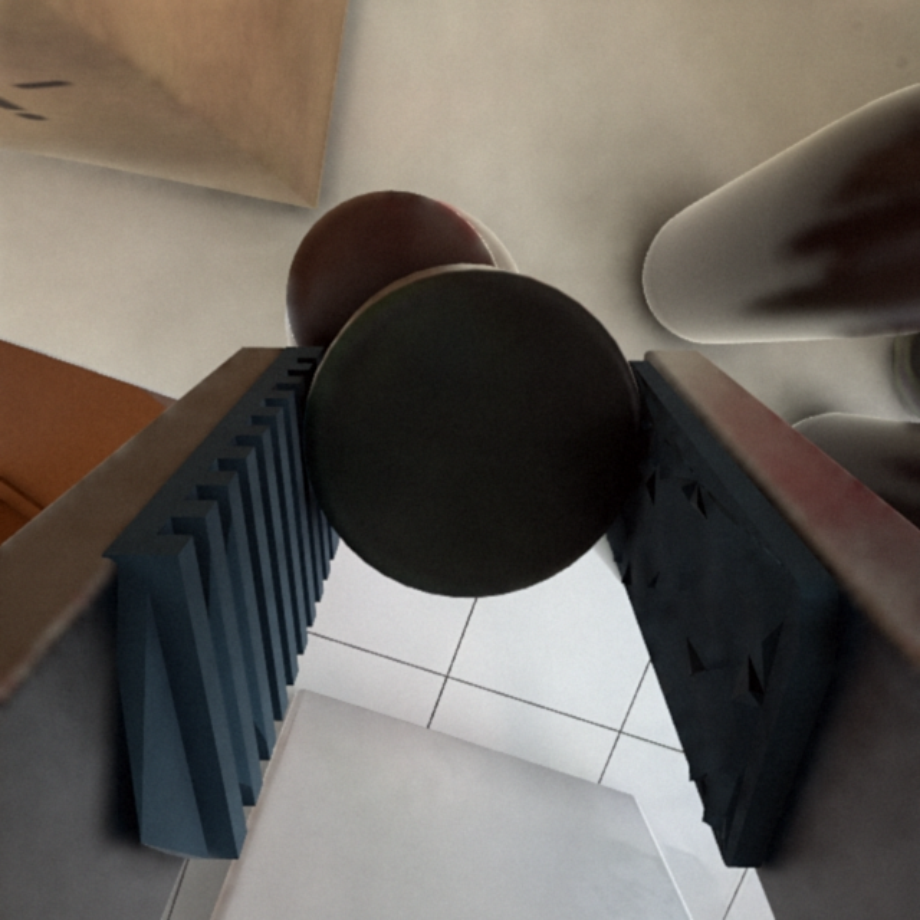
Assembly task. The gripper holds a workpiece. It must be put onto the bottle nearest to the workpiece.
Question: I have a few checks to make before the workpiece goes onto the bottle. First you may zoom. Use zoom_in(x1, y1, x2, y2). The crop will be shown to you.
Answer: zoom_in(170, 0, 740, 570)
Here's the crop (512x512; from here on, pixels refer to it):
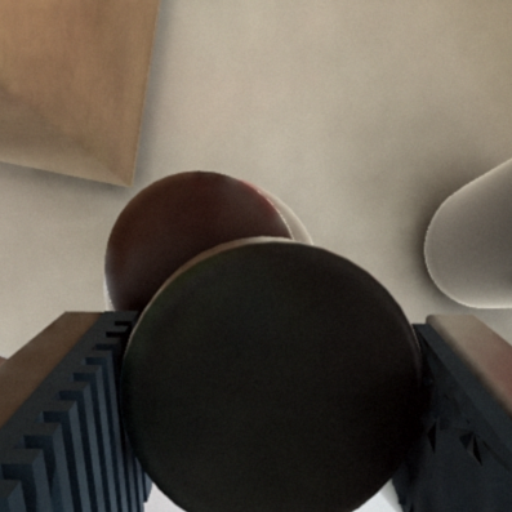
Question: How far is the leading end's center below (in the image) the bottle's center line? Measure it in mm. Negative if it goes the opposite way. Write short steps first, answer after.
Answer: Leading end at (263, 368), bottle at (199, 269)
Gap along the axis ≈ 3.4 mm
Pushed straight on, it lands at (262, 366)
Its miss has a component of 96.6 px down in the image
Scale that way ≈ 7.88 px/mm
Offset = 96.6 / 7.88 = 12.3 mm
Answer: 12.3
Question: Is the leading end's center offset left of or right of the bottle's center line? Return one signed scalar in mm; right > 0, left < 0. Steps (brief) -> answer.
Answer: Leading end at (263, 368), bottle at (199, 269)
Gap along the axis ≈ 3.4 mm
Pushed straight on, it lands at (262, 366)
Its miss has a component of 62.4 px right
Scale that way ≈ 7.8 px/mm
Offset = 62.4 / 7.8 = 8.0 mm
Answer: 8.0
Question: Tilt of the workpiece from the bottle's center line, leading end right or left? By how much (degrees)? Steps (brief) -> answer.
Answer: Leading end at (263, 368)
10 mm back along its center line: (271, 389)
If it were straight, that would be at (267, 375)
The difference has a component of 4.2 px right
At about 9.19 px/mm, that's 4.2 / 9.19 = 0.5 mm
Its top leans asin(0.5 / 10) = 3° that way, so its leading end points left
Answer: 3° left
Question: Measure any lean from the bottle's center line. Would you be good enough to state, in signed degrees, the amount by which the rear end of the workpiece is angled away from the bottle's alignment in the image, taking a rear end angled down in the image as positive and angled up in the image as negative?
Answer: +9°
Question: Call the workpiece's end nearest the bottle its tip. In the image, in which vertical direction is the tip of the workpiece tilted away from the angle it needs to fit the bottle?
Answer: Up
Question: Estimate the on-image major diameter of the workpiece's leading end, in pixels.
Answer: 254
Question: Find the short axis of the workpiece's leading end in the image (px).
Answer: 245
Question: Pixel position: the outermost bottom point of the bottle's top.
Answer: (200, 354)
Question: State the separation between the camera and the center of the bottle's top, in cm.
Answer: 7.9 cm
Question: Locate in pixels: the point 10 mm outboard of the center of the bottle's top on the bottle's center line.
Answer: (193, 262)
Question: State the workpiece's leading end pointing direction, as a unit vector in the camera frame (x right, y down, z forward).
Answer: [-0.08, -0.30, 0.95]
